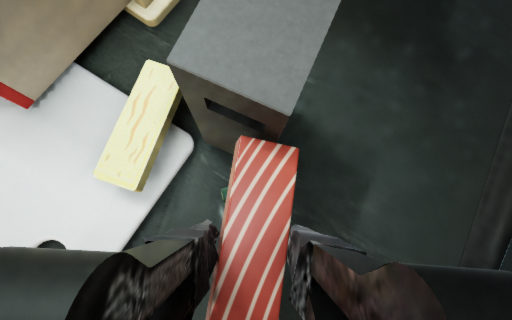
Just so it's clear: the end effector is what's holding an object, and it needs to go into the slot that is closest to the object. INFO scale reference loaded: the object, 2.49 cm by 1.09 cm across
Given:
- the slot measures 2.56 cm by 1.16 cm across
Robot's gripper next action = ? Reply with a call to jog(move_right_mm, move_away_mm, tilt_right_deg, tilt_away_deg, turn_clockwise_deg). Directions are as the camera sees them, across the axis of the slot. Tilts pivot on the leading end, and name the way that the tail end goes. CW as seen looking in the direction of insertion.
jog(-16.7, -4.7, -15, 3, -10)
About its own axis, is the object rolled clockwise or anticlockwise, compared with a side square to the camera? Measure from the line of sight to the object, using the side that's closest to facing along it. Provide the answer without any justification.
Clockwise
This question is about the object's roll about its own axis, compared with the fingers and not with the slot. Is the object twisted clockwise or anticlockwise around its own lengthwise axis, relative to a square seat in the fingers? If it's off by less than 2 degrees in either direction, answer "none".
Clockwise
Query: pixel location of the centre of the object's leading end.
x=267, y=144
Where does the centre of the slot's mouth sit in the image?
x=234, y=116
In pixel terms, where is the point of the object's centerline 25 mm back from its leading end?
x=258, y=204
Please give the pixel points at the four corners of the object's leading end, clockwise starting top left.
x=240, y=134, x=300, y=147, x=290, y=153, x=235, y=141
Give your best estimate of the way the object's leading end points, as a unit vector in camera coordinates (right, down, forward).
[0.15, -0.96, 0.22]
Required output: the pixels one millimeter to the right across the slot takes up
2.5
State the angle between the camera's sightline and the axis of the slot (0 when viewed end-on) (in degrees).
72 degrees
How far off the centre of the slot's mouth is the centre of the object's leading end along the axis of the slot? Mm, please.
3 mm
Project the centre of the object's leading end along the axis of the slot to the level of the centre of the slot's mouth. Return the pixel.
x=270, y=136
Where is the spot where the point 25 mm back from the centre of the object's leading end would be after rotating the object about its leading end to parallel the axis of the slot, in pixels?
x=242, y=200
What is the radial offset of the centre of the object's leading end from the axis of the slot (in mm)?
17 mm
